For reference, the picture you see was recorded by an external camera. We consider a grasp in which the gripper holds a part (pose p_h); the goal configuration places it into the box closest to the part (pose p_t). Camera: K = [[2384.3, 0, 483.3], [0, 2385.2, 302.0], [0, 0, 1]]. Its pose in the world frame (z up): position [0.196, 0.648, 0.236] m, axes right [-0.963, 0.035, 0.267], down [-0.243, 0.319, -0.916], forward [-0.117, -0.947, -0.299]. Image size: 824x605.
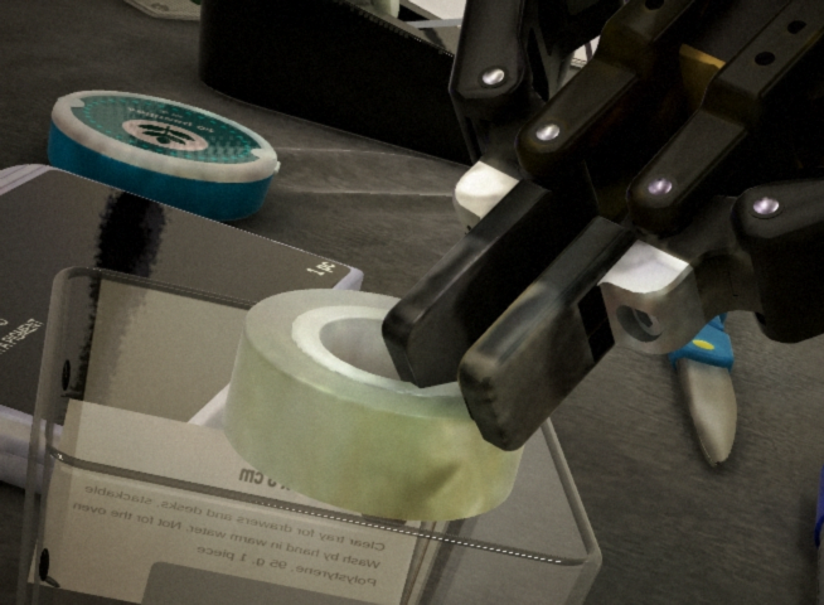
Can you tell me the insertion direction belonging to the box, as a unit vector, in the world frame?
[0.00, 0.00, -1.00]
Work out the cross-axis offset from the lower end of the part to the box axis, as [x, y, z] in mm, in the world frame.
[10.4, -23.3, 0.0]
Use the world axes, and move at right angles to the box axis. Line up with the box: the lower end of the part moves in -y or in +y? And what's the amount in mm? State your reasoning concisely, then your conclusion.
Move right ≈ -12.1 mm, along [-1.00, 0.08, 0.00]
Move away from the camera ≈ 22.4 mm, along [-0.08, -1.00, 0.00]
y: -12.1 × 0.08 + 22.4 × -1.0 = -23.4 mm
Answer: 23.4 mm -y
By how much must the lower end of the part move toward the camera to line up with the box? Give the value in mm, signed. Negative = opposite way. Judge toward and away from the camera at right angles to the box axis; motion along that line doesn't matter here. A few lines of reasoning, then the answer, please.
Leading end at [368, 449], box at [312, 401]
Gap along the axis ≈ 2.5 mm
Pushed straight in, it lands at [365, 462]
Its miss has a component of 45.0 px toward the camera
Scale that way ≈ 2.01 px/mm
Offset = 45.0 / 2.01 = 22.4 mm
Answer: -22.4
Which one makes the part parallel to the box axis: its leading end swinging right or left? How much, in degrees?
1° left
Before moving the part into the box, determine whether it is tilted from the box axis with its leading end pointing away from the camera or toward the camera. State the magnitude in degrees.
3° away
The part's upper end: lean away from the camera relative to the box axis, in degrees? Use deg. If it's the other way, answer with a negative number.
-3
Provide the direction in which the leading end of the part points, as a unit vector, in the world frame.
[-0.03, -0.04, -1.00]
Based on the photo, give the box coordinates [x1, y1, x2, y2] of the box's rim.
[45, 262, 597, 564]
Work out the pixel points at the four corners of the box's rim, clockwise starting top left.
[69, 262], [522, 361], [597, 564], [45, 452]
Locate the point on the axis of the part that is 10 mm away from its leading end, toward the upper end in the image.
[381, 399]
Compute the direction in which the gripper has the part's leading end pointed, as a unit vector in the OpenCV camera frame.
[-0.24, 0.91, 0.34]
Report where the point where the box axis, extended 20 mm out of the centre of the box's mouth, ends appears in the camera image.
[339, 303]
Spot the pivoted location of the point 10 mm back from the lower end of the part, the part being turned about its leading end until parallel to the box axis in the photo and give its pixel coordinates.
[383, 398]
